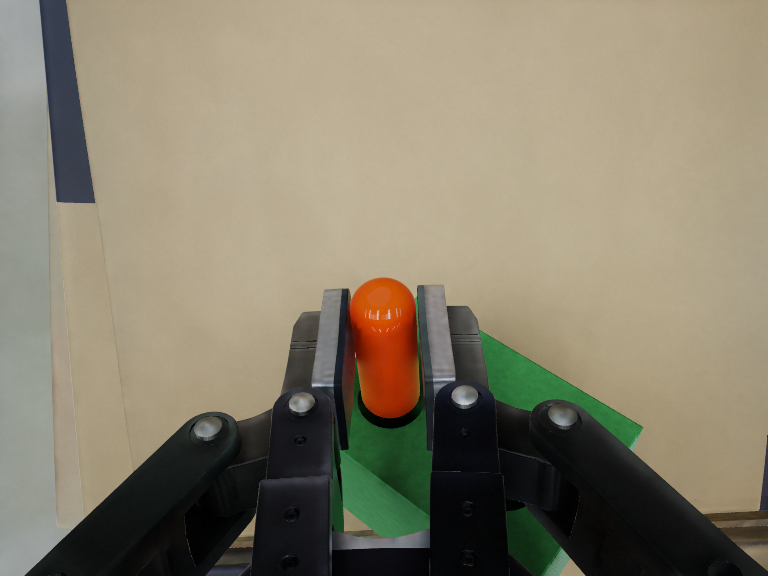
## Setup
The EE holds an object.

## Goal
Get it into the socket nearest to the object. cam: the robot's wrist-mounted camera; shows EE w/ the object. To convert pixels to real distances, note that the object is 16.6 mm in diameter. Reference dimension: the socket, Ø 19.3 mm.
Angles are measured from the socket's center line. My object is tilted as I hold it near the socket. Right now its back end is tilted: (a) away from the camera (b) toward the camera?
b

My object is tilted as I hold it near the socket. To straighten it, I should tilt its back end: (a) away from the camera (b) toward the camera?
a

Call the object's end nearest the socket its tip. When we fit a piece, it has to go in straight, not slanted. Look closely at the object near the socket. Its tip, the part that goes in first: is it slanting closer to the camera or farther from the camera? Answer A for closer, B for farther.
B
